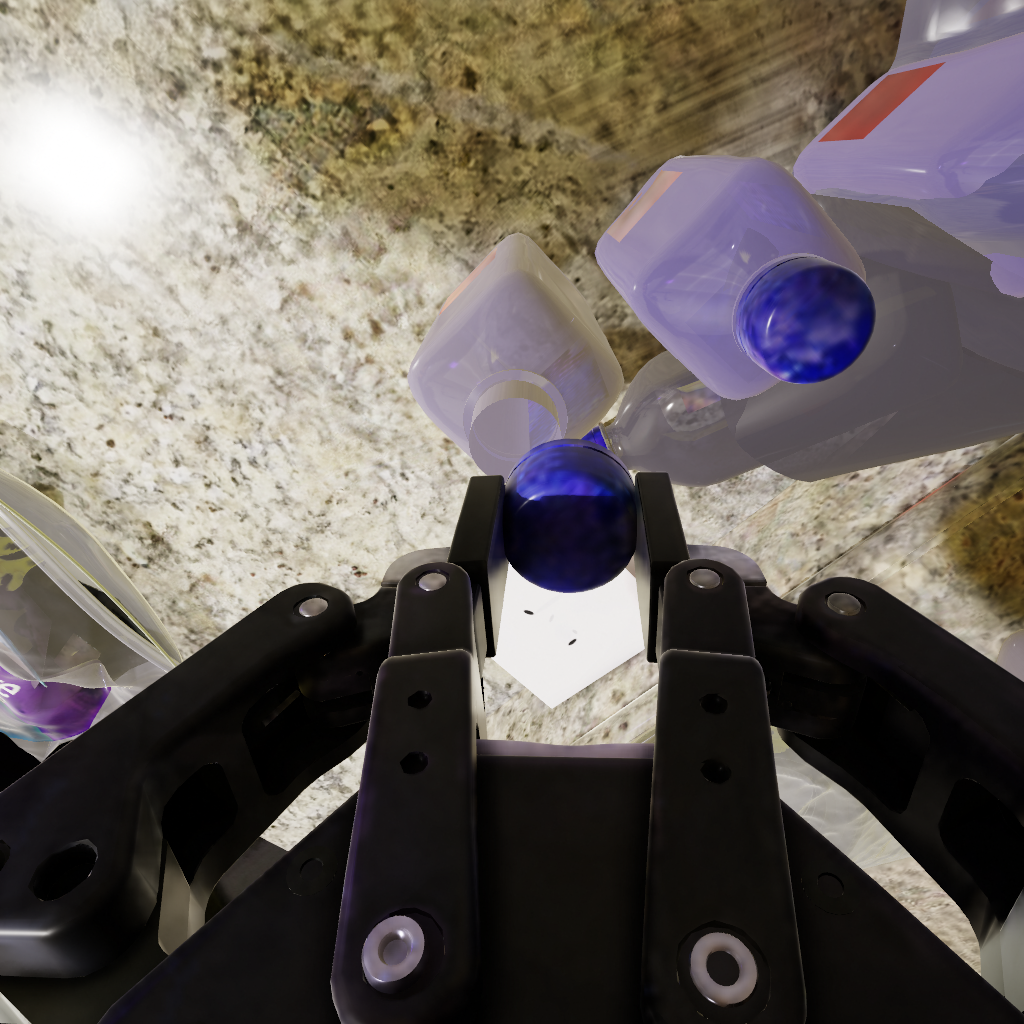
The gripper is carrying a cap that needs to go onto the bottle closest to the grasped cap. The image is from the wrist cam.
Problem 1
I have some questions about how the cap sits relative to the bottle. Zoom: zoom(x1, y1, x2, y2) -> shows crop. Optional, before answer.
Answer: zoom(440, 320, 720, 600)
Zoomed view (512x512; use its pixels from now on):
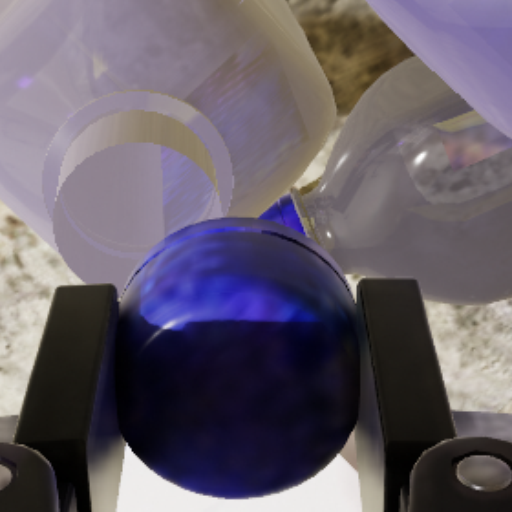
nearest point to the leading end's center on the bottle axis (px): (139, 323)
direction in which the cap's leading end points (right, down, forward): [0.09, -0.50, 0.86]

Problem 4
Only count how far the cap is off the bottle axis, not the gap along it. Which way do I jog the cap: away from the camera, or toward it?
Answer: toward
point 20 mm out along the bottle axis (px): (138, 280)

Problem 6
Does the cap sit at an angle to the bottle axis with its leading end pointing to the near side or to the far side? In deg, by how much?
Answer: 1 deg to the near side

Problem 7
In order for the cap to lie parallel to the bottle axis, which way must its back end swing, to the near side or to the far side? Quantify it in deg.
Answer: 1 deg to the near side
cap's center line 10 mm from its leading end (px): (235, 365)
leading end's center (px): (236, 325)
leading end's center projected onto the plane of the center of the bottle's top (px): (219, 225)

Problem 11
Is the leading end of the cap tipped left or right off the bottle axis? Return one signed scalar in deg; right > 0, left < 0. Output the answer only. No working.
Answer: 5

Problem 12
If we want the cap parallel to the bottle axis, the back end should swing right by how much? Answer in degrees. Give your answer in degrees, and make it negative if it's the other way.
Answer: 5

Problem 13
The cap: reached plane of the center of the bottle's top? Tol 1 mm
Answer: no
